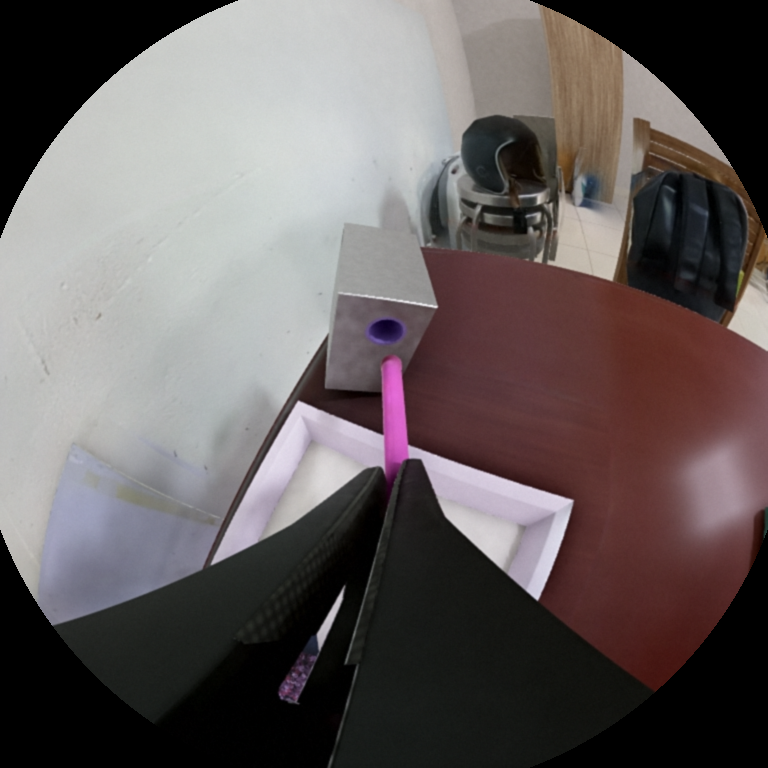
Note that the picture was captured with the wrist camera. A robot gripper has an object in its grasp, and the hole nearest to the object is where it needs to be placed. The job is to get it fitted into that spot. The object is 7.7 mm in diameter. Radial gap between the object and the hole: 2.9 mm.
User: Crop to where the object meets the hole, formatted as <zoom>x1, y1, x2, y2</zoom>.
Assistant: <zoom>320, 290, 470, 440</zoom>
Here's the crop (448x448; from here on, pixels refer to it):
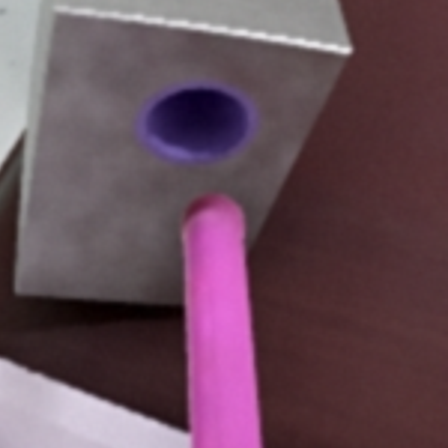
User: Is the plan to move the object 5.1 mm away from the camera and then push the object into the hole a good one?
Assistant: Not yet. That move goes the wrong way. Swing the object's back end 8° away from the camera, pivoting on its leading end. Shift the object 5.1 mm toward the camera. Then push it straight in.
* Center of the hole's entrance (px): [197, 125]
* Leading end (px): [211, 210]
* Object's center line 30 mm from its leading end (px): [224, 415]
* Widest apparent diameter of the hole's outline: 105 px
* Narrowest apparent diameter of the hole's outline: 70 px
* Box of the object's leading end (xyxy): [181, 188, 242, 231]
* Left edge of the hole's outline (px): [144, 130]
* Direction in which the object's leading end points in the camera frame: [-0.03, -0.77, 0.64]
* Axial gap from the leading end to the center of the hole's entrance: 10.1 mm
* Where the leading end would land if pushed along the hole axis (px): [205, 150]
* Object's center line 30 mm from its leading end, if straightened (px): [232, 432]
